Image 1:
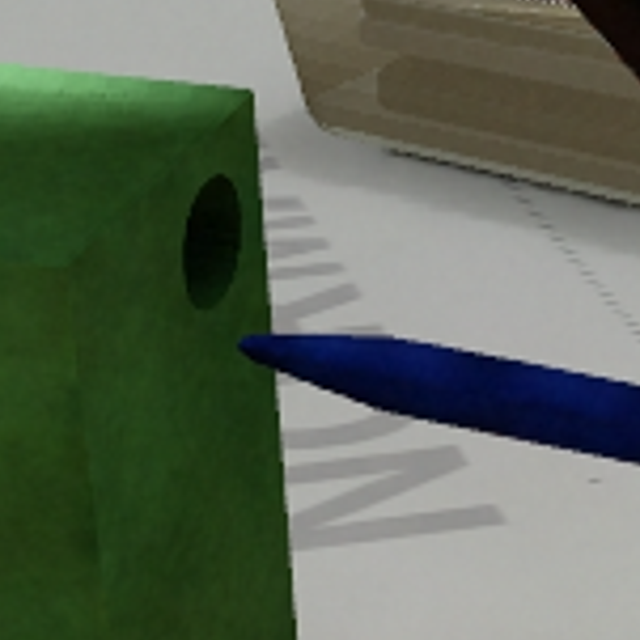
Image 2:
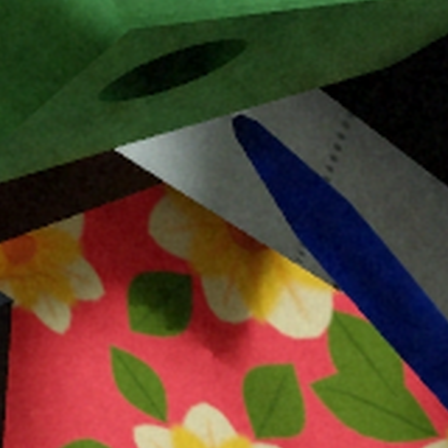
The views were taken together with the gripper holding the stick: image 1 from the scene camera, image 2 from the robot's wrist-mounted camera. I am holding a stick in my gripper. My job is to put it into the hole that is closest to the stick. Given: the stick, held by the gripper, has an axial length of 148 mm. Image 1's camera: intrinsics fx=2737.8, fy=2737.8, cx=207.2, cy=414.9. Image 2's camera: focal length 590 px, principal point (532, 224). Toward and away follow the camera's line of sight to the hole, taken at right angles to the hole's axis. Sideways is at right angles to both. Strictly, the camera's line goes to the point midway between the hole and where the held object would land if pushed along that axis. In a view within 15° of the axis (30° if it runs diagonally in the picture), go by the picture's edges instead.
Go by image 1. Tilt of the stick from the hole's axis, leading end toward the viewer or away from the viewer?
toward
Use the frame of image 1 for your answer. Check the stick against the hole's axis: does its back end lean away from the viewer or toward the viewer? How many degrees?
away, 10°
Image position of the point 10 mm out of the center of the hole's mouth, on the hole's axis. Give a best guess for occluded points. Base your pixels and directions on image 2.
(243, 182)
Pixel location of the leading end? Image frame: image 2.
(236, 116)
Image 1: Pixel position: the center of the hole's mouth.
(212, 243)
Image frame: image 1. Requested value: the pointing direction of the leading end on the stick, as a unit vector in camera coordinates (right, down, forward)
[-0.95, -0.20, 0.24]
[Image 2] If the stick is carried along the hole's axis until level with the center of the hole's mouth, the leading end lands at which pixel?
(213, 77)
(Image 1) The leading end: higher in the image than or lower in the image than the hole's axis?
lower
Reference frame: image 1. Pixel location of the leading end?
(240, 344)
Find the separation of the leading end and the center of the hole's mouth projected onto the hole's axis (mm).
4 mm
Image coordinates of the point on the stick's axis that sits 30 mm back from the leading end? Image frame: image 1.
(596, 415)
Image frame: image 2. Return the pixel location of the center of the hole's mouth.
(176, 70)
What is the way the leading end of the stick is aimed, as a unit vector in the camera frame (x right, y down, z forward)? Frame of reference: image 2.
[-0.56, -0.78, -0.28]
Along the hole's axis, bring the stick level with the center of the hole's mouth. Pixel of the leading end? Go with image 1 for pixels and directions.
(196, 338)
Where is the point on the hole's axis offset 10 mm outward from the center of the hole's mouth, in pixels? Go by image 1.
(322, 256)
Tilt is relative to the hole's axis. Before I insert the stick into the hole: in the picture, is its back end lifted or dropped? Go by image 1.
Dropped
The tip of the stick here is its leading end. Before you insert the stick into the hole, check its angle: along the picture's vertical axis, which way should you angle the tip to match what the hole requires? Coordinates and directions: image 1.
Down
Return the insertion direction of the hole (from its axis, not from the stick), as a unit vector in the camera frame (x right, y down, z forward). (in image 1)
[-0.90, -0.14, 0.40]
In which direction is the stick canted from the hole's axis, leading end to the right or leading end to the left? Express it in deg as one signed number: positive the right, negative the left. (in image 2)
-10
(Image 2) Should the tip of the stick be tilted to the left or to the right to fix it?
The tip should be tilted to the right.
